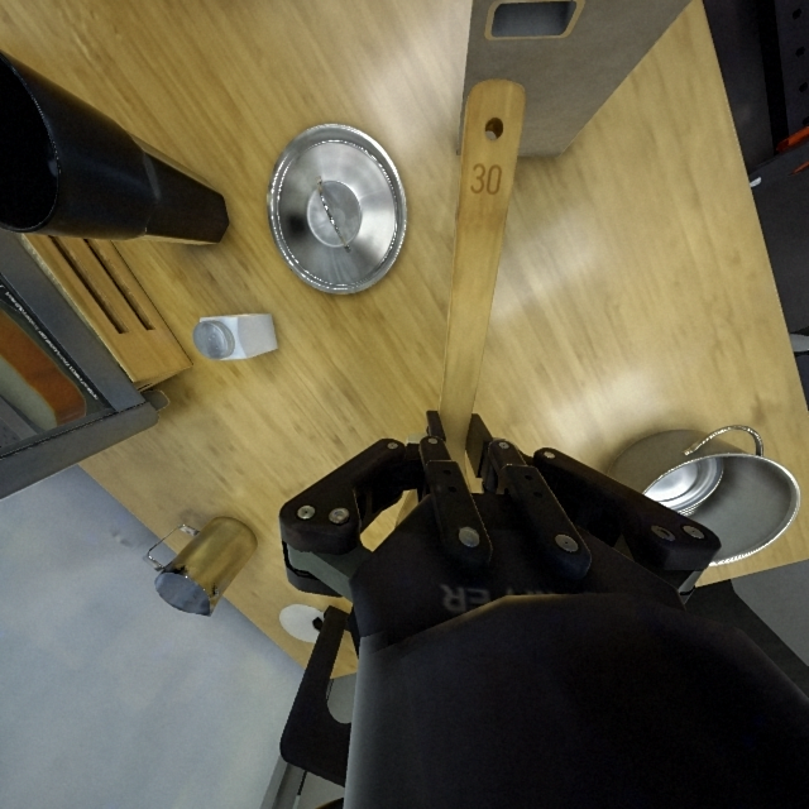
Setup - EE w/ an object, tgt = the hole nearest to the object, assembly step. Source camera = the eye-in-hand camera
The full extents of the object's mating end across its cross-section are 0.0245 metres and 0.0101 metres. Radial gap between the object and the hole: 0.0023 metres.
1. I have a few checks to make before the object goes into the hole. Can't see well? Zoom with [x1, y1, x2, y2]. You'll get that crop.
[330, 0, 700, 370]
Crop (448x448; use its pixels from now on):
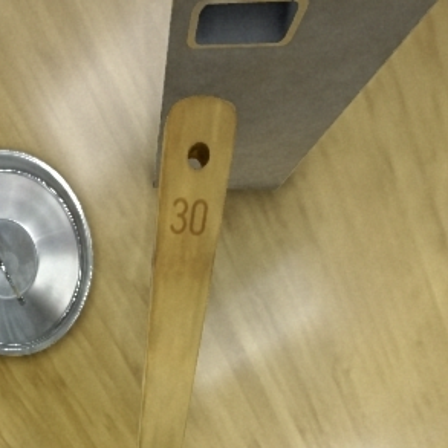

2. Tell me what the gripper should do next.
Swing the object's tail end 2 deg away from the viewer, pivoting on its leading end. Twist it 7 deg anticlockwise, as seen from its tail end. Move the object 9.7 mm to the right and 2.8 mm toward the viewer. Then push it straight in.

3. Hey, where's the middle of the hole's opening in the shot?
(243, 24)

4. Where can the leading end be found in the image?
(202, 102)

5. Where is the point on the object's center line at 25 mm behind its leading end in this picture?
(191, 190)

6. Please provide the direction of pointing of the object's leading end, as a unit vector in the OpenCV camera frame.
[0.07, -0.94, -0.33]

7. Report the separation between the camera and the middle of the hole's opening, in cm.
19.0 cm

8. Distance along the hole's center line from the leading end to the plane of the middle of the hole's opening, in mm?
16.2 mm

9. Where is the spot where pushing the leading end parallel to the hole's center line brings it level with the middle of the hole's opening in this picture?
(211, 36)
